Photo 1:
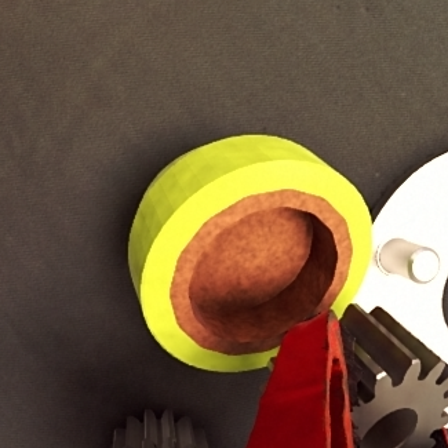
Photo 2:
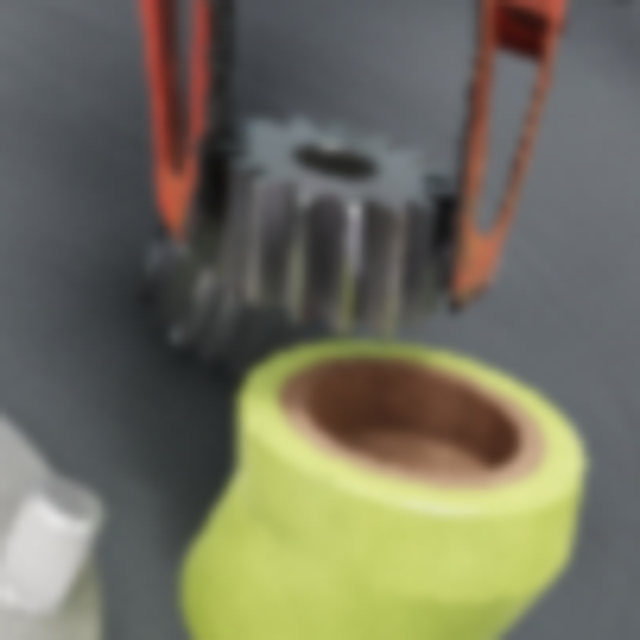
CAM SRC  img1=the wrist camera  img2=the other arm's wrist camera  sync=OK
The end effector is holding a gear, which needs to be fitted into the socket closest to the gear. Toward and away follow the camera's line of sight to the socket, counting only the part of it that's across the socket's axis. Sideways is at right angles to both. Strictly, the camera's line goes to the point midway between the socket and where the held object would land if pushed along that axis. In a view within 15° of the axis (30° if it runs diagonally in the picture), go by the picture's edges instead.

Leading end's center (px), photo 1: [334, 371]
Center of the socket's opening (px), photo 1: [267, 279]
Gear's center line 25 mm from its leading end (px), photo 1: [388, 433]
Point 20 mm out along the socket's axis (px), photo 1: [300, 325]
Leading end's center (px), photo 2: [327, 281]
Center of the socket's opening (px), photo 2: [412, 417]
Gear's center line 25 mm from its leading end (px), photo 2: [335, 163]
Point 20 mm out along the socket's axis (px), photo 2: [418, 324]
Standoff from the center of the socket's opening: 24 mm
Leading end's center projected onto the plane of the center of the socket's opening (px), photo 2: [325, 390]
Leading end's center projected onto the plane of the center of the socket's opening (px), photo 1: [293, 317]

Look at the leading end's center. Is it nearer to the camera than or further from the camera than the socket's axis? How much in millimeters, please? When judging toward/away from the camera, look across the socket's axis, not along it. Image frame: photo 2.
Further, 5 mm

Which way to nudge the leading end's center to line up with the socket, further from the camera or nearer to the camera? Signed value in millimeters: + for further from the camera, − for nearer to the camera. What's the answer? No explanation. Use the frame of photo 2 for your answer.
-5

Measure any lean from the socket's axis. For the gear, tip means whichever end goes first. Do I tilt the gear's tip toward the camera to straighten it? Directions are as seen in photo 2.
Yes.

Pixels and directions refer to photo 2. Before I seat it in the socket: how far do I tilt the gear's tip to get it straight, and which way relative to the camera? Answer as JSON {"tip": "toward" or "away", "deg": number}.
{"tip": "toward", "deg": 4}

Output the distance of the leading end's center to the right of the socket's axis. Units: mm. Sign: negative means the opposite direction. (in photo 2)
-17

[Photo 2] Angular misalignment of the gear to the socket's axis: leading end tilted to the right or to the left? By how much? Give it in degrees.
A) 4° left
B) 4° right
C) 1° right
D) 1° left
A

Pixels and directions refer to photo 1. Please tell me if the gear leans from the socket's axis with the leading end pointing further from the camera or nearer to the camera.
Further

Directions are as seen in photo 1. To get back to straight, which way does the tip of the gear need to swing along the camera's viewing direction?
Toward the camera
